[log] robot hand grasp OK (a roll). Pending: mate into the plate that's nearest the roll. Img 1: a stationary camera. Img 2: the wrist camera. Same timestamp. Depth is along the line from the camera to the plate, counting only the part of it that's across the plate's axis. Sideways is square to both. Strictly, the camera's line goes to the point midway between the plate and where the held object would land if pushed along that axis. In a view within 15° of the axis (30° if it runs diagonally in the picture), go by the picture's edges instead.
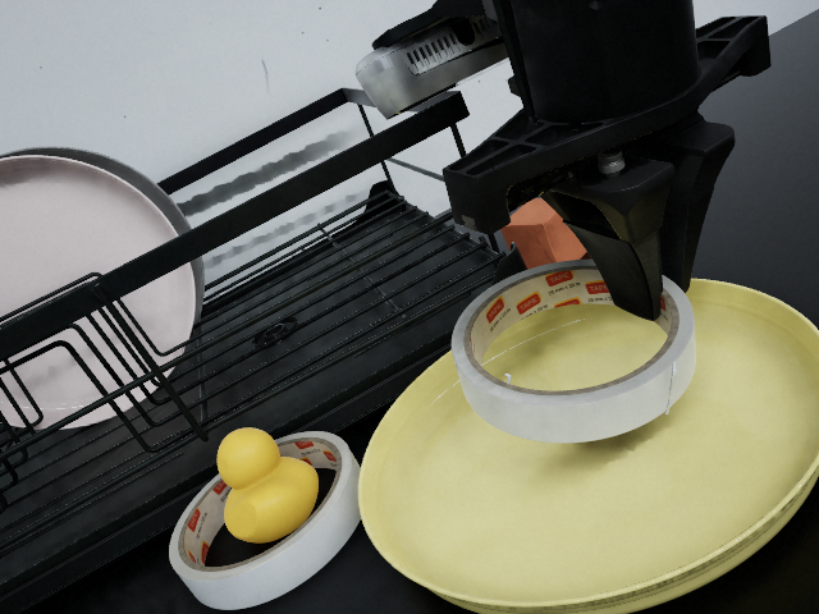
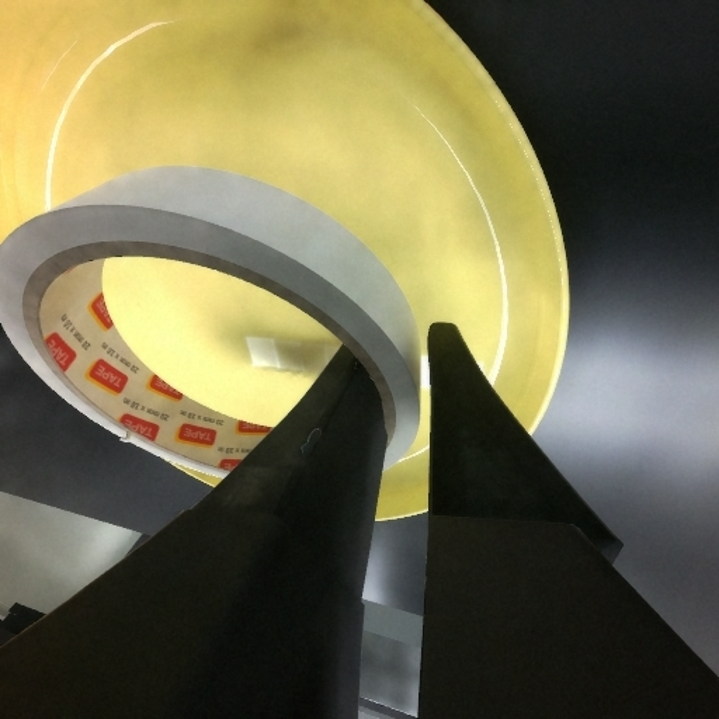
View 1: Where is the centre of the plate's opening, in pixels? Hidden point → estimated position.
(570, 405)

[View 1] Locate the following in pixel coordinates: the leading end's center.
(574, 361)

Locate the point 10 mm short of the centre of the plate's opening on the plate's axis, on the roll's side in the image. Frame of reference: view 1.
(562, 385)

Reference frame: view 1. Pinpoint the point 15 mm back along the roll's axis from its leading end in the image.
(569, 331)

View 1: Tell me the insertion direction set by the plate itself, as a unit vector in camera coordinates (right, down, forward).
[0.41, 0.83, 0.39]

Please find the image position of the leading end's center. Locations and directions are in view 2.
(252, 354)

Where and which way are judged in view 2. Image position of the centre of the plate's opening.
(242, 356)

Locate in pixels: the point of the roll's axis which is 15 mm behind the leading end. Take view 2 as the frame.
(230, 397)

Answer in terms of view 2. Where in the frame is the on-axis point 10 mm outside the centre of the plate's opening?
(224, 375)

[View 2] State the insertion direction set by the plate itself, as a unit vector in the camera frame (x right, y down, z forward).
[0.25, -0.56, 0.79]

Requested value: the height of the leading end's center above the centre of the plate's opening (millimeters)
10.3

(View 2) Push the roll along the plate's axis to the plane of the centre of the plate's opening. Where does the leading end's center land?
(269, 335)

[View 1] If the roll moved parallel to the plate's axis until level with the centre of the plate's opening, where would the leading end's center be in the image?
(583, 381)

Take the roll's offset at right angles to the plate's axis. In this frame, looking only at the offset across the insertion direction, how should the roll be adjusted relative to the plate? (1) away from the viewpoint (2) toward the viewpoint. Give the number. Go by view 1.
2

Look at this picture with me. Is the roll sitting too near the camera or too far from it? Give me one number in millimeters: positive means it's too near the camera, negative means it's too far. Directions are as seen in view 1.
-12.6 mm

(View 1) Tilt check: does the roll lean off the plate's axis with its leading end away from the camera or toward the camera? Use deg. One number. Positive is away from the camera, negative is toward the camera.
8

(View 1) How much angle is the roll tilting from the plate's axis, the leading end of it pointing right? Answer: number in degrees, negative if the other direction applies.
-9

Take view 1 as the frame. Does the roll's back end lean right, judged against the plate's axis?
yes
